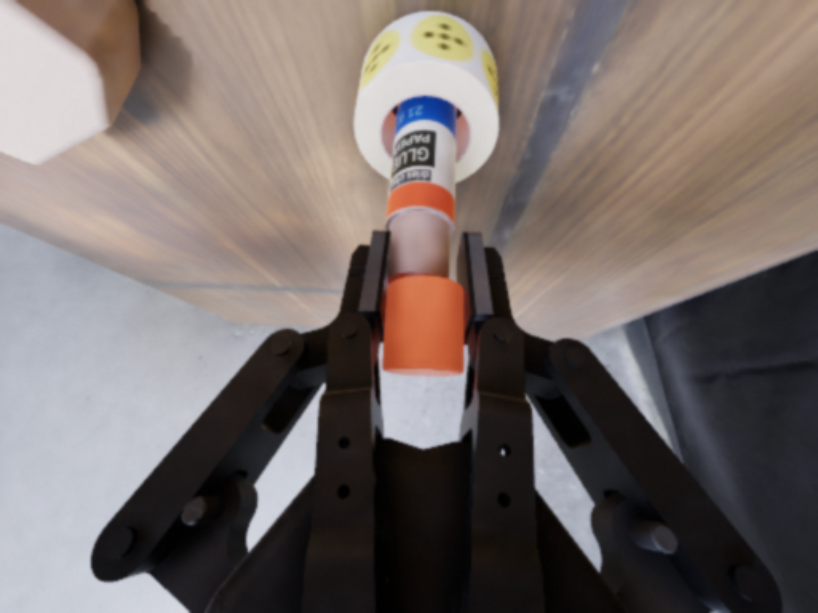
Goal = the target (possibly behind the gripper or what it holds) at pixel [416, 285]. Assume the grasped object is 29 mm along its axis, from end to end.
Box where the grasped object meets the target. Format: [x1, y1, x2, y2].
[330, 210, 520, 400]
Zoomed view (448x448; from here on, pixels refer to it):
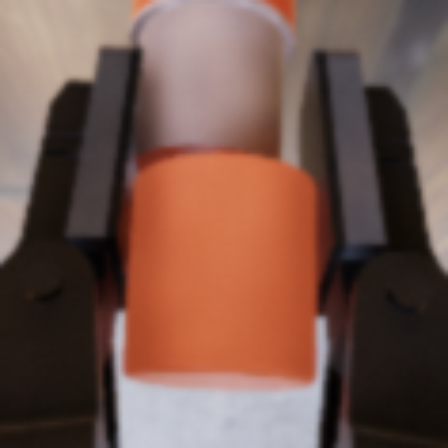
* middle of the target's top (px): (203, 177)
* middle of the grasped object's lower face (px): (224, 189)
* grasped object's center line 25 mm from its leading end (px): (219, 356)
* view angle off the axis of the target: 68°
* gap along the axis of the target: 3.1 mm
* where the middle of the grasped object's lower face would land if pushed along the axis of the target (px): (225, 170)
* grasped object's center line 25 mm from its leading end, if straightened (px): (215, 356)
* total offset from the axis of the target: 4.5 mm
